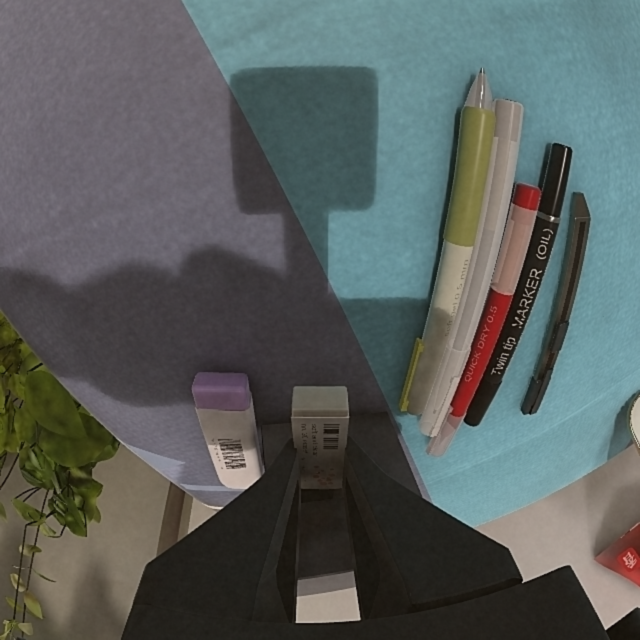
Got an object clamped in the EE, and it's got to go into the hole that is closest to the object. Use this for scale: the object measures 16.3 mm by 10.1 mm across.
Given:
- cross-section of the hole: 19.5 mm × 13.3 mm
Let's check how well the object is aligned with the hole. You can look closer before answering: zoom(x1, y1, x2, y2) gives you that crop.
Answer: zoom(250, 340, 420, 510)
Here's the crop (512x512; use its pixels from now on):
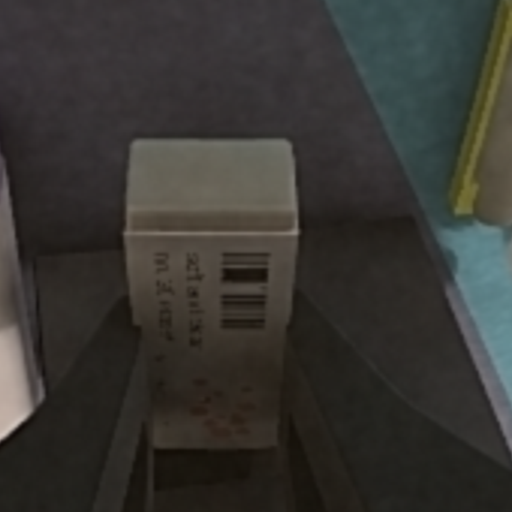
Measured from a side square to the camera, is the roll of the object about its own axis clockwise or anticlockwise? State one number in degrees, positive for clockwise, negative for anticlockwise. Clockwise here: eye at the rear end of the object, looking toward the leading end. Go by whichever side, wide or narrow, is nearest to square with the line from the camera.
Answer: +1
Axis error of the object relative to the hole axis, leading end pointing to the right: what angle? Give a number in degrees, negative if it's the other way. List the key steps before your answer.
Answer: Leading end at (212, 420)
50 mm back along its center line: (210, 179)
If it were straight, that would be at (241, 169)
The difference has a component of 29.5 px to the left
At about 10.64 px/mm, that's 29.5 / 10.64 = 2.8 mm
Its rear end leans asin(2.8 / 50) = 3° that way, so its leading end points to the right
Answer: +3
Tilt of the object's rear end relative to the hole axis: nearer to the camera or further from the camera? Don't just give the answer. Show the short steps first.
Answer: If it were straight, the object would be seen about 28° from end-on
It's seen about 27° from end-on
Its rear end leans 28 - 27 = 1° nearer to the camera, so its leading end points further from the camera
Answer: Nearer
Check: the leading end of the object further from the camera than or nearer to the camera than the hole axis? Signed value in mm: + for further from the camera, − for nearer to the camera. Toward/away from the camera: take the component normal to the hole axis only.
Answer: +0.2
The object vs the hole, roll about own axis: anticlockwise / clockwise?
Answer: Clockwise
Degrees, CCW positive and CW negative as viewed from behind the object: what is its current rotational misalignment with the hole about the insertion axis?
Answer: -11°
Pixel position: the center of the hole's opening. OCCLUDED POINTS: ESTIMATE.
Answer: (207, 441)
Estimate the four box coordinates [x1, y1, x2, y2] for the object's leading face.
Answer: [151, 389, 272, 450]
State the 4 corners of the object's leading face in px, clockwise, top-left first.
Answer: (154, 389), (270, 389), (272, 450), (151, 450)
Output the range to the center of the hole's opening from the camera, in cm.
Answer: 14.1 cm
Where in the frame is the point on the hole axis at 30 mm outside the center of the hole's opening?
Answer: (221, 323)
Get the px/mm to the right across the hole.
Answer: 7.4
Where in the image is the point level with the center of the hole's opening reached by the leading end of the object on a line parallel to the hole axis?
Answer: (210, 440)
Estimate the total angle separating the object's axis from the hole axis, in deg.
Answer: 4
